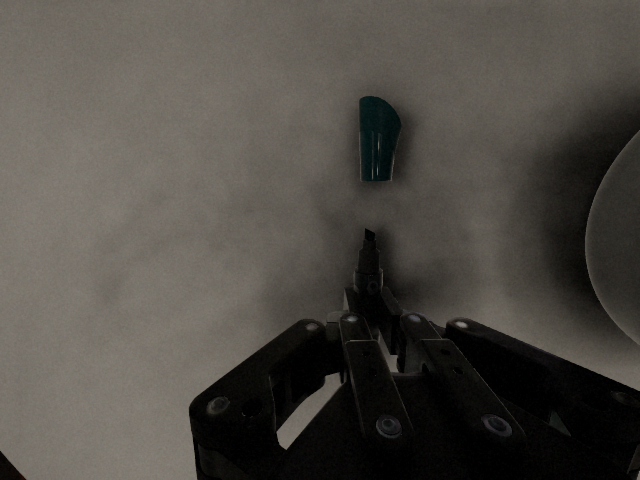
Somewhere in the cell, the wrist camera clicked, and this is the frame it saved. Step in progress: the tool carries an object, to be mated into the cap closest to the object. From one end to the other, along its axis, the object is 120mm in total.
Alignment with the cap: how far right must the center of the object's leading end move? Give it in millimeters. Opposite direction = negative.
+3.3
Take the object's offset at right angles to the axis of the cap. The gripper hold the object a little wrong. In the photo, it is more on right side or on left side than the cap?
Left side
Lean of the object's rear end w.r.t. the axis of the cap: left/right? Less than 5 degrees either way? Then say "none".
none
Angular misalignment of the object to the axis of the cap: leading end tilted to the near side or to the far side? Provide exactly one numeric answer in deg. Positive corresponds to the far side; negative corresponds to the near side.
+0.3
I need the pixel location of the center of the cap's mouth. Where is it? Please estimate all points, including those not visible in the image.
[375, 180]
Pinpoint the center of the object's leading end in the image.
[368, 228]
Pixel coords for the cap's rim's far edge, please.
[375, 180]
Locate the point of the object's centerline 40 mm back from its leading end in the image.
[366, 295]
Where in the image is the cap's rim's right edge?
[389, 180]
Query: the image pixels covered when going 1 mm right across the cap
1.9
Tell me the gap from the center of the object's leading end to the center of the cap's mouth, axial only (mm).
25.6 mm
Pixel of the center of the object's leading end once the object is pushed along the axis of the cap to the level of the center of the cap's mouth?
[369, 181]
